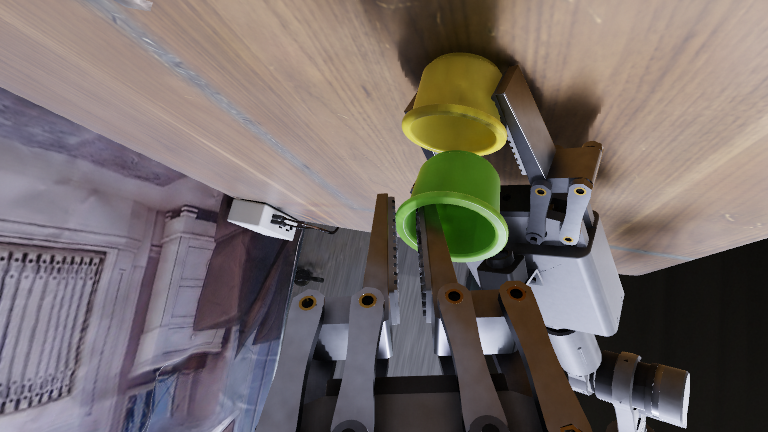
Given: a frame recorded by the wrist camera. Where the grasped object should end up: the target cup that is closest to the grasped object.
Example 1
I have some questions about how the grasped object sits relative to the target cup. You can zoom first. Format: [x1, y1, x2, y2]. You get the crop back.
[360, 50, 590, 280]
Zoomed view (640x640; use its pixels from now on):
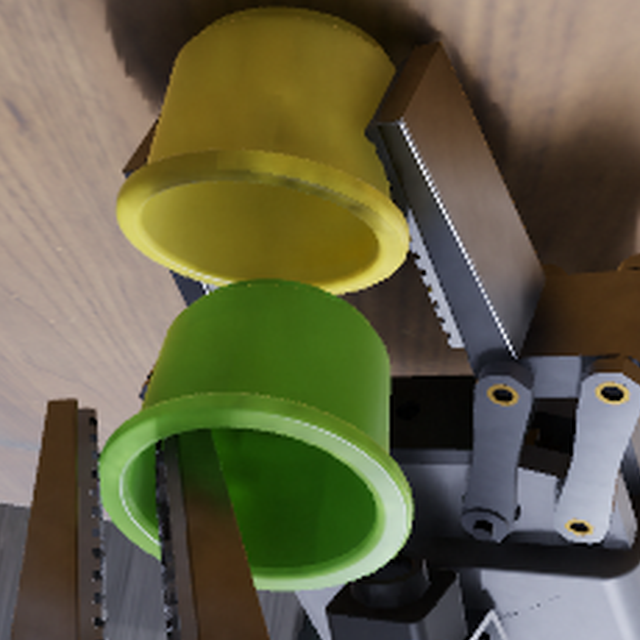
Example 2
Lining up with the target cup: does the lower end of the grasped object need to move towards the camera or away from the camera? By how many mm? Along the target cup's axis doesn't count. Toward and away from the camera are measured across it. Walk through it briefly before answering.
Leading end at (276, 352), target cup at (256, 240)
Gap along the axis ≈ 23.5 mm
Pushed straight in, it lands at (297, 230)
Its miss has a component of 15.7 px towards the camera
Scale that way ≈ 2.27 px/mm
Offset = 15.7 / 2.27 = 6.9 mm
Answer: Away, 6.9 mm
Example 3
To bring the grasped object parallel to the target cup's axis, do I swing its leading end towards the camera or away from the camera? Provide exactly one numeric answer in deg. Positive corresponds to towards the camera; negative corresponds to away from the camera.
24
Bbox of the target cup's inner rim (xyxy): [139, 182, 379, 287]
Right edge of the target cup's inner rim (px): (378, 258)
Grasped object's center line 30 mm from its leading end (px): (251, 488)
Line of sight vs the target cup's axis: 66°
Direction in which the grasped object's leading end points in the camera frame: [0.24, -0.79, 0.57]
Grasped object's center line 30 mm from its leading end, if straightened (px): (247, 516)
